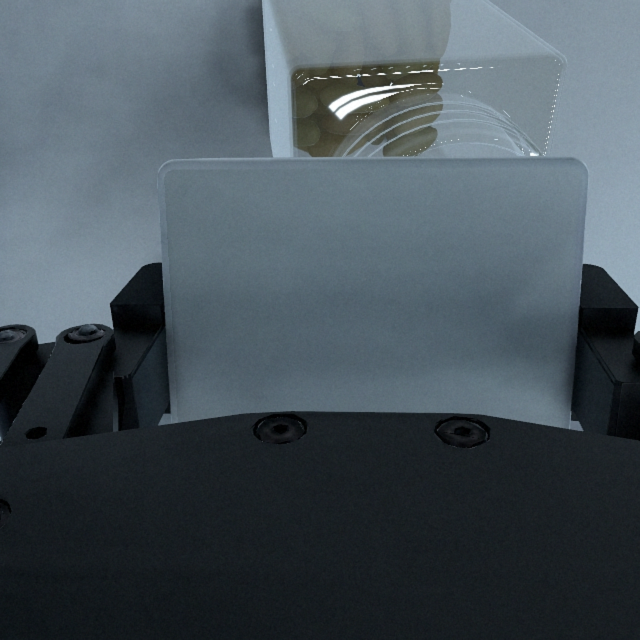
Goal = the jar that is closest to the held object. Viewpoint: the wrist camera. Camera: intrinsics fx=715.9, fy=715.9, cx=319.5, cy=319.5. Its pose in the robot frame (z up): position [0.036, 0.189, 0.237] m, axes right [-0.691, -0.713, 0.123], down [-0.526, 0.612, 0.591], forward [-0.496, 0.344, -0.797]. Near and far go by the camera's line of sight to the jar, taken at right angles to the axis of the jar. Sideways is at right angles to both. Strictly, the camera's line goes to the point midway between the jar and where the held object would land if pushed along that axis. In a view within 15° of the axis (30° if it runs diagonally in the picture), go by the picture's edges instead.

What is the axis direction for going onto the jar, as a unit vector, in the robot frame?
[0.00, 0.00, -1.00]
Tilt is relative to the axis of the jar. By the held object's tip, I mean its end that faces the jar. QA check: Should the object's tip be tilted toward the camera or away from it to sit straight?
The tip should be tilted 26° toward the camera.
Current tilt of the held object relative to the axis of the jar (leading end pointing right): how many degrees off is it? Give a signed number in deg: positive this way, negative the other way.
1
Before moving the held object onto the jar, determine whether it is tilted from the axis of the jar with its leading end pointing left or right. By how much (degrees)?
Right, 1°
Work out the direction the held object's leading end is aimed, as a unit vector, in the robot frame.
[-0.41, 0.14, -0.90]
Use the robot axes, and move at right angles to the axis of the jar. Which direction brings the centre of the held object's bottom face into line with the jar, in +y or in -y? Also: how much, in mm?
-y, 16.5 mm
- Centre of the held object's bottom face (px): (368, 325)
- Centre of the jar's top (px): (451, 248)
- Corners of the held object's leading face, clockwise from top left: (199, 158), (546, 155), (525, 480), (213, 472)
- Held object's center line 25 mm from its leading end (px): (366, 366)
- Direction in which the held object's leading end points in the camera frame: [0.07, -0.23, 0.97]
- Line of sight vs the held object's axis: 14°
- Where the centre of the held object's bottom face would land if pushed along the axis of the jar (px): (353, 273)
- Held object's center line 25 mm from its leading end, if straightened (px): (398, 426)
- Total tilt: 26°
